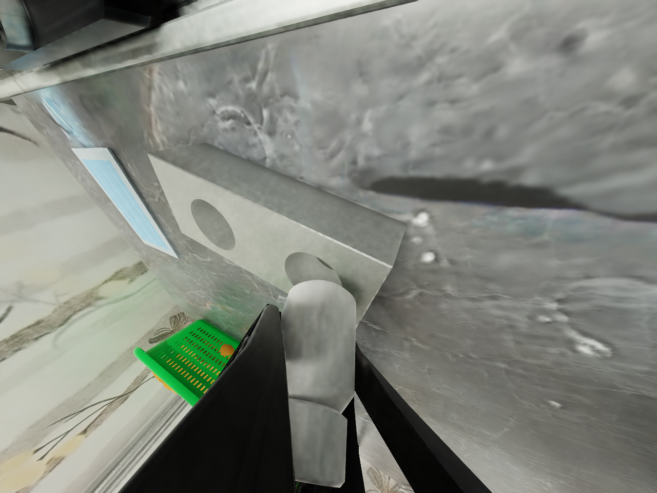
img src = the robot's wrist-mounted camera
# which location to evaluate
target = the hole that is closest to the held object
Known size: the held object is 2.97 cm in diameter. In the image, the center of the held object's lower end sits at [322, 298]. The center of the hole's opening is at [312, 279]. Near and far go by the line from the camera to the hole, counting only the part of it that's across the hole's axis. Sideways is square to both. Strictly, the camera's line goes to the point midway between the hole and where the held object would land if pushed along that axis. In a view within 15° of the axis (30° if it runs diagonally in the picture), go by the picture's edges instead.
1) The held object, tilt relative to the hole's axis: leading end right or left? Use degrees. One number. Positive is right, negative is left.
-18.9
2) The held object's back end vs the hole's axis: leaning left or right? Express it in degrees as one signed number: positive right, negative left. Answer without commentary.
18.9
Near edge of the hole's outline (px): [323, 260]
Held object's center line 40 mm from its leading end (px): [301, 417]
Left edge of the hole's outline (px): [285, 260]
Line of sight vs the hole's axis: 55.4°
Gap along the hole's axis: 6.9 mm
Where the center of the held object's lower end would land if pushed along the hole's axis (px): [329, 288]
